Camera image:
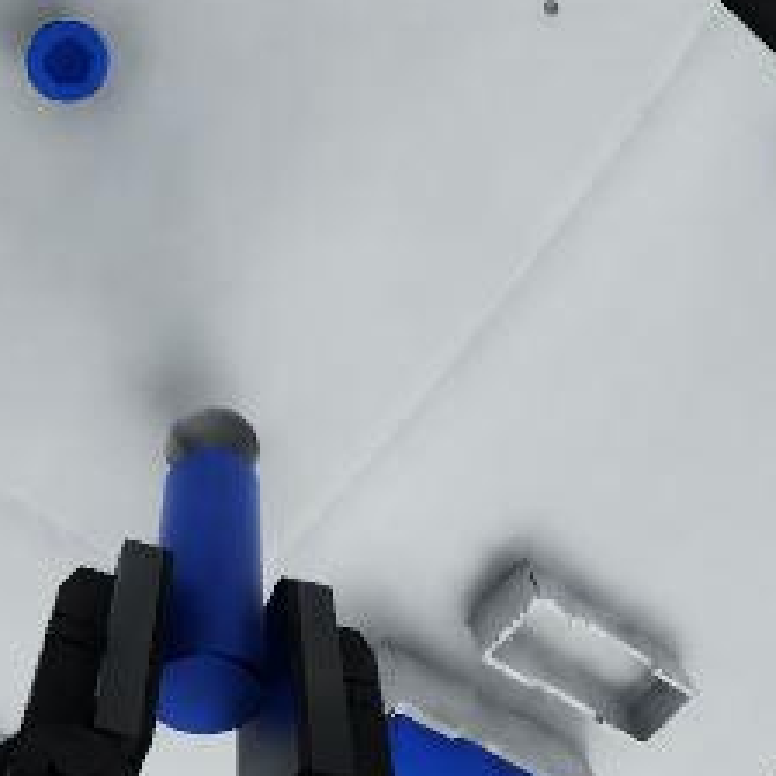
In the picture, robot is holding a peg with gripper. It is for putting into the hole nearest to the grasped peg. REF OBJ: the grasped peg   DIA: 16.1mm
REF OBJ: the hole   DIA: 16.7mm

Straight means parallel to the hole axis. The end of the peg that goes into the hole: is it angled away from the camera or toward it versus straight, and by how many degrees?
Toward the camera, 6°

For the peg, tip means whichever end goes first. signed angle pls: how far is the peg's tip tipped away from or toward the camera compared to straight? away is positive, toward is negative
-6°

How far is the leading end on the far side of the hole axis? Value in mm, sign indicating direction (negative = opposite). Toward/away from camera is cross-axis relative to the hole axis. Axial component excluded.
0.3
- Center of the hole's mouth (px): [211, 450]
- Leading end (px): [211, 486]
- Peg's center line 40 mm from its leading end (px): [205, 650]
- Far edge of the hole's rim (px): [210, 491]
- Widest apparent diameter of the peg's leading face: 96 px
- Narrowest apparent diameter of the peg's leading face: 78 px
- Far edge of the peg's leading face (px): [211, 525]
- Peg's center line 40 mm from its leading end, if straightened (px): [208, 626]
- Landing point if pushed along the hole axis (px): [212, 451]
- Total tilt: 6 degrees
